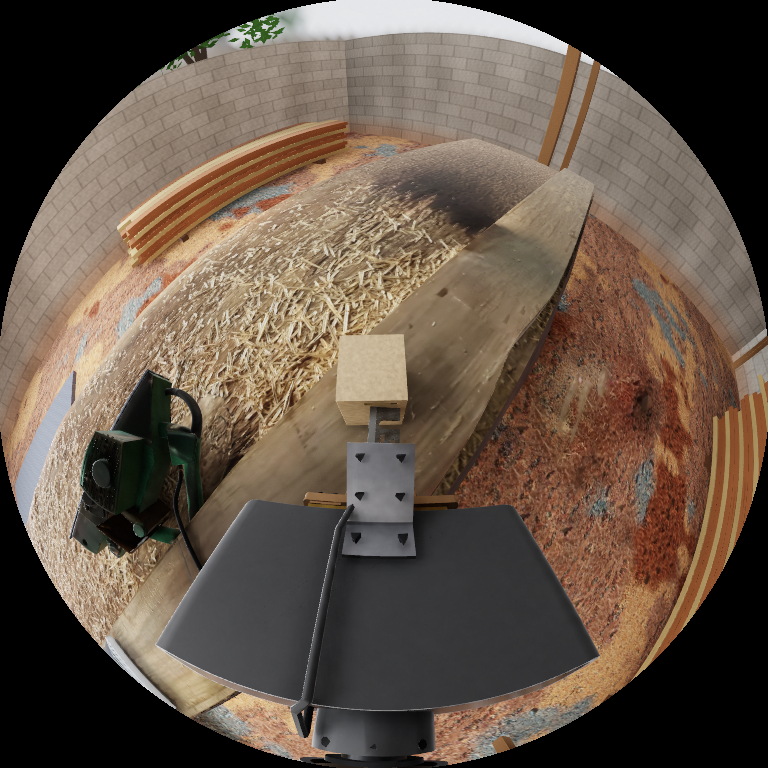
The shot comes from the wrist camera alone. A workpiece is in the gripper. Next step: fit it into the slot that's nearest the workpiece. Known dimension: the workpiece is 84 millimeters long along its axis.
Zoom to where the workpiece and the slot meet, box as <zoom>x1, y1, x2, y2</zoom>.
<zoom>330, 370, 430, 470</zoom>
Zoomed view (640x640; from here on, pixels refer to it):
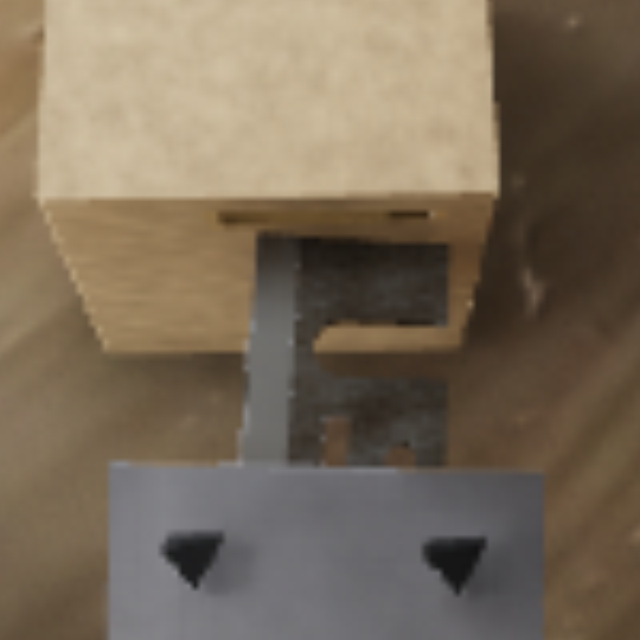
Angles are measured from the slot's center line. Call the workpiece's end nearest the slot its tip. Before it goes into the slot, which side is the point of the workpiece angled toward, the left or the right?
It's angled toward the right.
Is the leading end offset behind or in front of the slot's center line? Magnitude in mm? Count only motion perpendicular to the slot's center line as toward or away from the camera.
Unclear from this view: probably between 3.0 mm in front and 7.0 mm behind. I'd look again from closer, or from another side.
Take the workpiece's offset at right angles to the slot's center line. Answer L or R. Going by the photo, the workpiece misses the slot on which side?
R
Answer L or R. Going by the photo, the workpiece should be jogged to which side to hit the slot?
L
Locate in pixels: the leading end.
(353, 240)
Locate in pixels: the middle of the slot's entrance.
(325, 218)
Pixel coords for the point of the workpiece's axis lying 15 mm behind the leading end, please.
(348, 353)
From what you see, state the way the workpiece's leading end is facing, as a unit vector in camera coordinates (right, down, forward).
[0.05, -0.89, 0.46]
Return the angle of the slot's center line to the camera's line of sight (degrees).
70
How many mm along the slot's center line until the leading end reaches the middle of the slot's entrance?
2.4 mm
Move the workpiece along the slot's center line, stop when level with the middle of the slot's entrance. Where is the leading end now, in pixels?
(353, 223)
